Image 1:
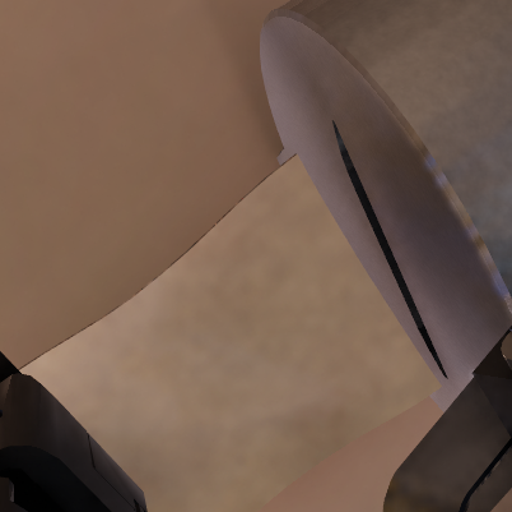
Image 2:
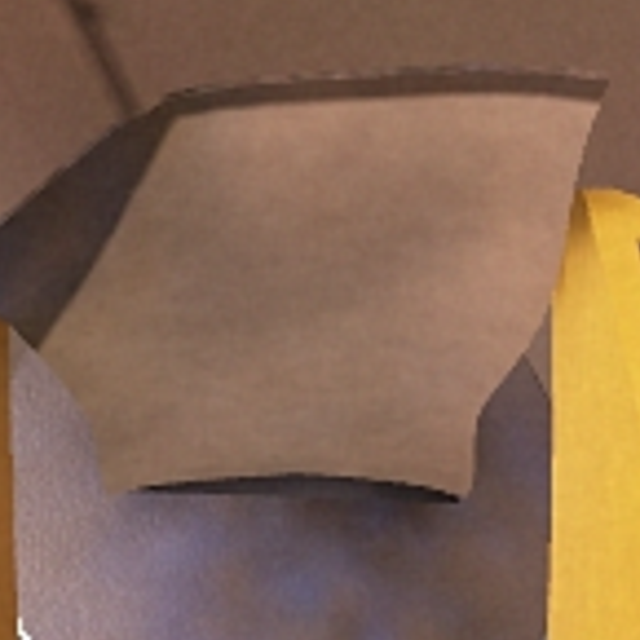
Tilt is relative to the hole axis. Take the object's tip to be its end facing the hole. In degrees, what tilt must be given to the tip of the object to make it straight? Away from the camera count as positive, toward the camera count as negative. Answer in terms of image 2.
-2°
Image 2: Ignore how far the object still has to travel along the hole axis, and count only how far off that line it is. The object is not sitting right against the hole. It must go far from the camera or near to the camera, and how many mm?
Far from the camera, by 2.3 mm.
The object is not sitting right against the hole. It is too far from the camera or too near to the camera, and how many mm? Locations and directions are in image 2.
Too near to the camera, by 2.3 mm.
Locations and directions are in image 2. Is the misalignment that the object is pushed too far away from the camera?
No
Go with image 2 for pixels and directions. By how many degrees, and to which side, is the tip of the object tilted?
5° to the right
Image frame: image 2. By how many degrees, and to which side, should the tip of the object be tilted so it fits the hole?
5° to the left
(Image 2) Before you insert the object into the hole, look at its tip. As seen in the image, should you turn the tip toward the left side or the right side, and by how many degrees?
The left side, 5 degrees
